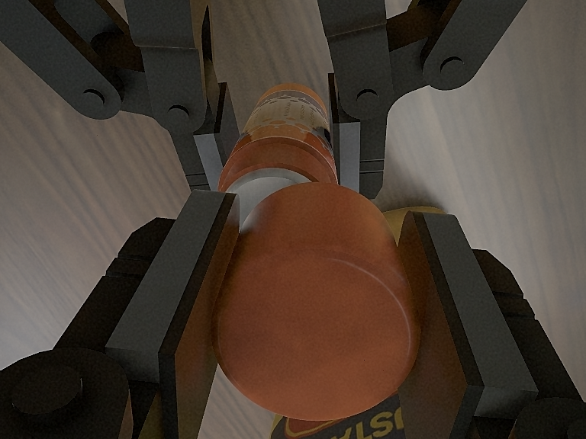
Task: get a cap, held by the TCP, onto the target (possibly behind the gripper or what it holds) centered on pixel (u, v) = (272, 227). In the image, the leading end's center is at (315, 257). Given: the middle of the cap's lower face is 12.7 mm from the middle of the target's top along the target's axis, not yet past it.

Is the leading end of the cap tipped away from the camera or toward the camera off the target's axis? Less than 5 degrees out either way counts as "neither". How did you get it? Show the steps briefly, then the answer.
If it were straight, the cap would be seen about 28° from end-on
It's seen about 26° from end-on
Its tail end leans 28 - 26 = 2° toward the camera, so its leading end points away from the camera
Answer: neither
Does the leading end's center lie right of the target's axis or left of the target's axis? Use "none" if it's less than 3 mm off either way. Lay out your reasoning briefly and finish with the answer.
Leading end at (315, 257), target at (272, 227)
Gap along the axis ≈ 12.7 mm
Pushed straight on, it lands at (315, 227)
Its miss has a component of 42.7 px right
Scale that way ≈ 5.13 px/mm
Offset = 42.7 / 5.13 = 8.3 mm
Answer: right
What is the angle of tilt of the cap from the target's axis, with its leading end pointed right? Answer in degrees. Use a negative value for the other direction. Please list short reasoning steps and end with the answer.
Leading end at (315, 257)
20 mm back along its center line: (314, 323)
If it were straight, that would be at (315, 325)
The difference has a component of 1.2 px left
At about 7.39 px/mm, that's 1.2 / 7.39 = 0.2 mm
Its tail end leans asin(0.2 / 20) = 1° that way, so its leading end points right
Answer: 1
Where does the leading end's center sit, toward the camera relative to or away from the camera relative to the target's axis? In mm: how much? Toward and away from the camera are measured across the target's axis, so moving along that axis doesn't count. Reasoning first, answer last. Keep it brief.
Leading end at (315, 257), target at (272, 227)
Gap along the axis ≈ 12.7 mm
Pushed straight on, it lands at (315, 227)
Its miss has a component of 4.0 px toward the camera
Scale that way ≈ 4.67 px/mm
Offset = 4.0 / 4.67 = 0.9 mm
Answer: 0.9 mm toward
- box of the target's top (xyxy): [215, 171, 330, 277]
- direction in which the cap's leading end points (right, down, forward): [0.05, -0.38, 0.93]
